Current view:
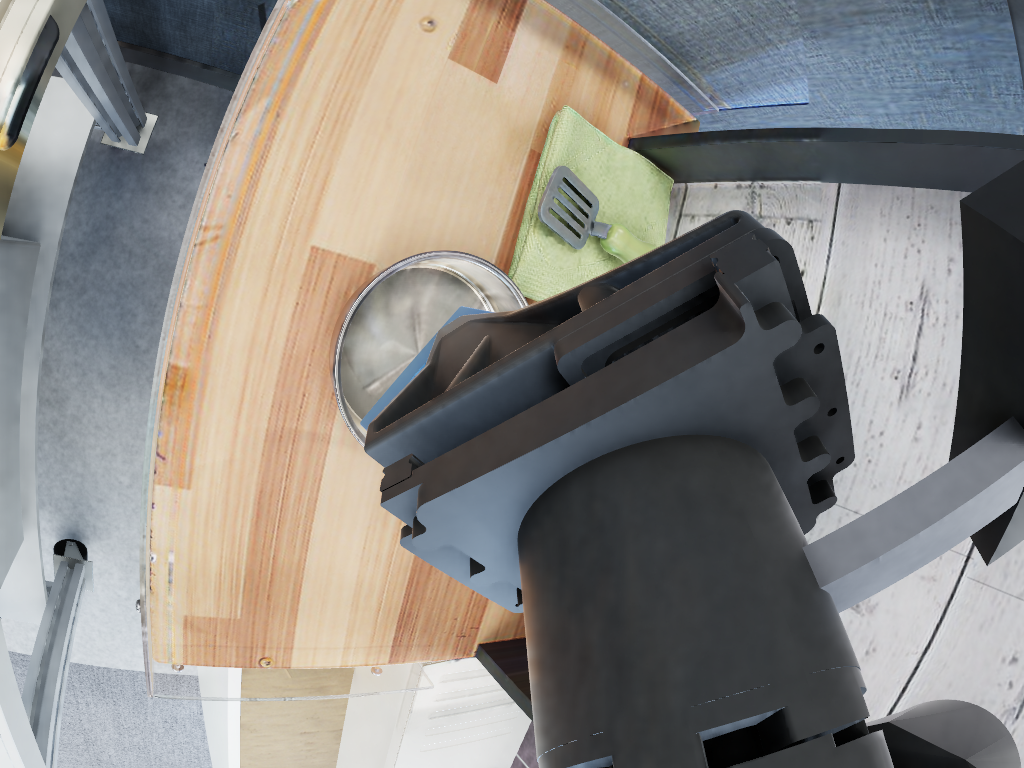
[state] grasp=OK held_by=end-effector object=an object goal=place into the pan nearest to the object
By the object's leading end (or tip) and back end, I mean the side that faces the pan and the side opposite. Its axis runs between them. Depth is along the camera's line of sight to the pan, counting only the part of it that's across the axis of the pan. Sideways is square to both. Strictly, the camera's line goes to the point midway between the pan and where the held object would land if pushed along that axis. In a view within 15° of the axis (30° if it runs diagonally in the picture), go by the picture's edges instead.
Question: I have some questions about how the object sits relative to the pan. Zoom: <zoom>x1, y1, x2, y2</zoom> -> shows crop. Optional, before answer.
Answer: <zoom>200, 80, 630, 510</zoom>
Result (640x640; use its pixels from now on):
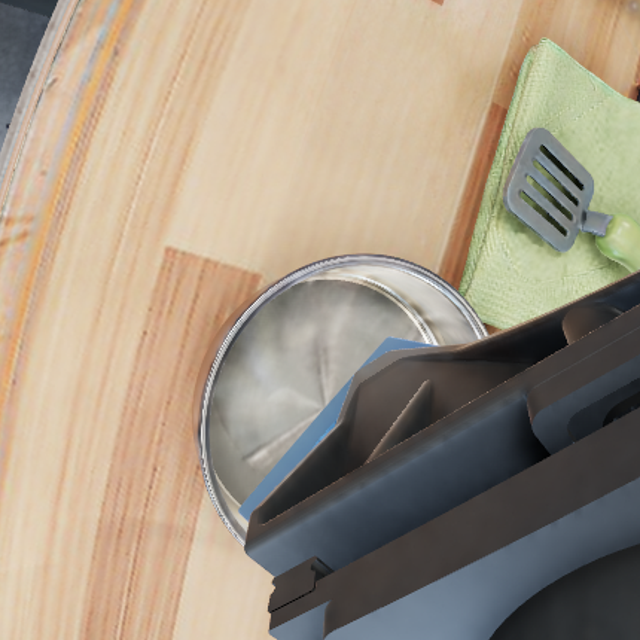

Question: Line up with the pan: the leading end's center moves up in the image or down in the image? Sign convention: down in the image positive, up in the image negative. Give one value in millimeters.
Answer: -9.7

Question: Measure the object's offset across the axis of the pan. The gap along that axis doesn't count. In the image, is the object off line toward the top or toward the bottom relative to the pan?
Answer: Toward the bottom

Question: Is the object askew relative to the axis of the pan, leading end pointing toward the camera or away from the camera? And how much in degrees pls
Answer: Toward, 1.0 degrees

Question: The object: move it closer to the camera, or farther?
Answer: Farther

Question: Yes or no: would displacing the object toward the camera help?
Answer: No

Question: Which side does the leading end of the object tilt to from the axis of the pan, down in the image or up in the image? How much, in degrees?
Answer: Down, 0.5 degrees

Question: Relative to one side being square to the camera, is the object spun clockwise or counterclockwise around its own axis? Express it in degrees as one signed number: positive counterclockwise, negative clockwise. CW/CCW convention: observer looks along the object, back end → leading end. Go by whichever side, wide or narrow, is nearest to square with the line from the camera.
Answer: -14.8
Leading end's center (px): (349, 456)
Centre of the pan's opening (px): (366, 425)
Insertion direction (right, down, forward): [-0.54, -0.22, 0.81]
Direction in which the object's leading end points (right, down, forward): [-0.56, -0.22, 0.80]
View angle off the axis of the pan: 28.2 degrees
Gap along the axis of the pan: 17.5 mm
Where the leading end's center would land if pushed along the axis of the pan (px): (323, 442)
